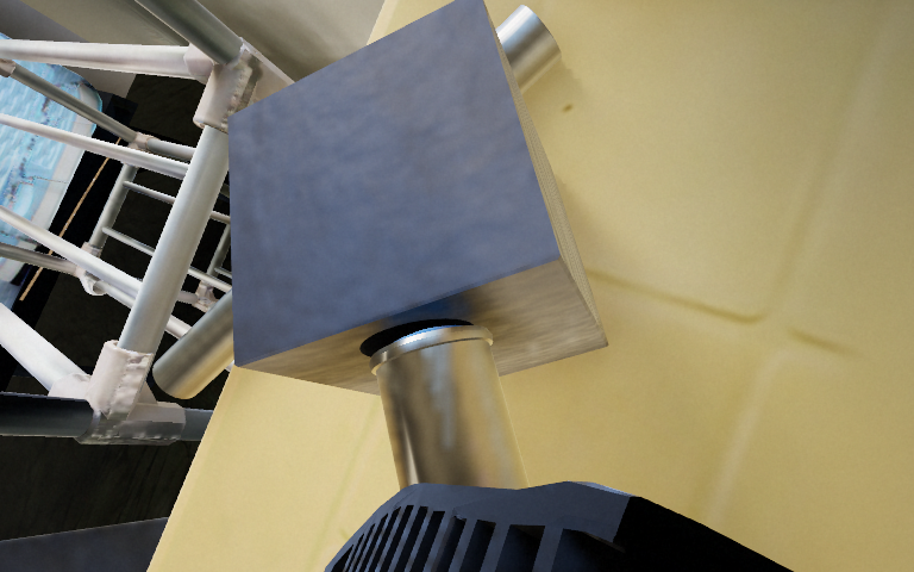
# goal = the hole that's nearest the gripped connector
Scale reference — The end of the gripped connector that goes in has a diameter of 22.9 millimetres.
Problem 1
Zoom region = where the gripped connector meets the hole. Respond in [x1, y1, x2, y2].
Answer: [270, 230, 580, 540]
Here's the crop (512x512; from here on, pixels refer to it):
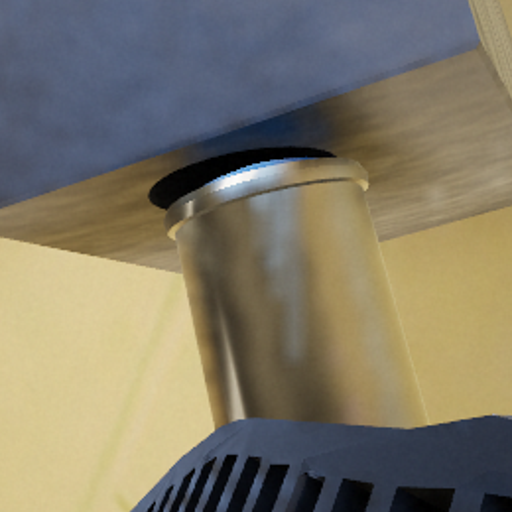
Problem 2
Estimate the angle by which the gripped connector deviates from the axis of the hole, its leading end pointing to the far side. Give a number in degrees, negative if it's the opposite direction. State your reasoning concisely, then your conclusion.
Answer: If it were straight, the gripped connector would be seen about 72° from end-on
It's seen about 76° from end-on
Its tail end leans 76 - 72 = 4° to the far side, so its leading end points to the near side
Answer: -4
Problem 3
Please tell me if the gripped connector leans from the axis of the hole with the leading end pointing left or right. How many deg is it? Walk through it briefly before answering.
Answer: Leading end at (259, 169)
20 mm back along its center line: (303, 350)
If it were straight, that would be at (292, 351)
The difference has a component of 11.4 px right
At about 9.66 px/mm, that's 11.4 / 9.66 = 1.2 mm
Its tail end leans asin(1.2 / 20) = 3° that way, so its leading end points left
Answer: Left, 3°
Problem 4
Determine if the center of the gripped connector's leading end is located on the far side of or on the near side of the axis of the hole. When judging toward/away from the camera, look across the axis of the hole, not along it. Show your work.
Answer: Leading end at (259, 169), hole at (245, 182)
Gap along the axis ≈ 1.7 mm
Pushed straight in, it lands at (257, 155)
Its miss has a component of 24.9 px to the near side
Scale that way ≈ 2.62 px/mm
Offset = 24.9 / 2.62 = 9.5 mm
Answer: Near side
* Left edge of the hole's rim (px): (149, 200)
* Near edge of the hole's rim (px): (239, 151)
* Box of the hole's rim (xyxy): [148, 146, 339, 213]
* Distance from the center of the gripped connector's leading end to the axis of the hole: 9.7 mm
